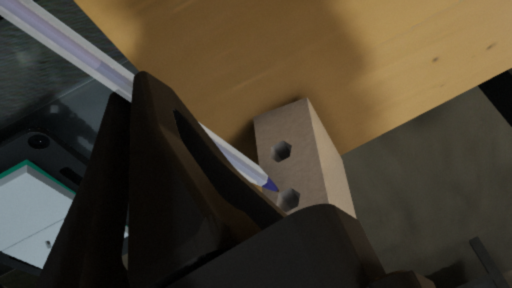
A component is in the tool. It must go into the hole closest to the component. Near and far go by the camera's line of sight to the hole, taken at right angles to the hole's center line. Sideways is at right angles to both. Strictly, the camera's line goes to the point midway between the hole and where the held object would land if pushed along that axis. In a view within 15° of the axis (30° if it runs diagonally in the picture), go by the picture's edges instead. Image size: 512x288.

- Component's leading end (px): x=278, y=191
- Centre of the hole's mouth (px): x=288, y=199
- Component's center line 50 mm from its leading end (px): x=206, y=140
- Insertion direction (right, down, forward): [0.40, 0.53, 0.75]
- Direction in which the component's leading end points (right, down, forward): [0.53, 0.41, 0.74]
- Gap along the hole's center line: 4.3 mm
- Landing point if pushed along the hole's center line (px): x=282, y=195
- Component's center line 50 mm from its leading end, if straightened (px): x=224, y=124
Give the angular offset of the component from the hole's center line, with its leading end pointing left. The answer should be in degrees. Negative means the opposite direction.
-10
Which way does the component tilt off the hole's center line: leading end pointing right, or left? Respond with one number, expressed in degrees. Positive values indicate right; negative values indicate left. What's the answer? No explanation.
10
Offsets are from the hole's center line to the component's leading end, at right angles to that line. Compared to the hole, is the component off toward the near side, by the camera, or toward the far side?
Toward the far side, 3.5 mm.
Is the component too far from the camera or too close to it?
Too far from the camera, by 3.5 mm.
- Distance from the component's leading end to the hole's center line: 3.6 mm
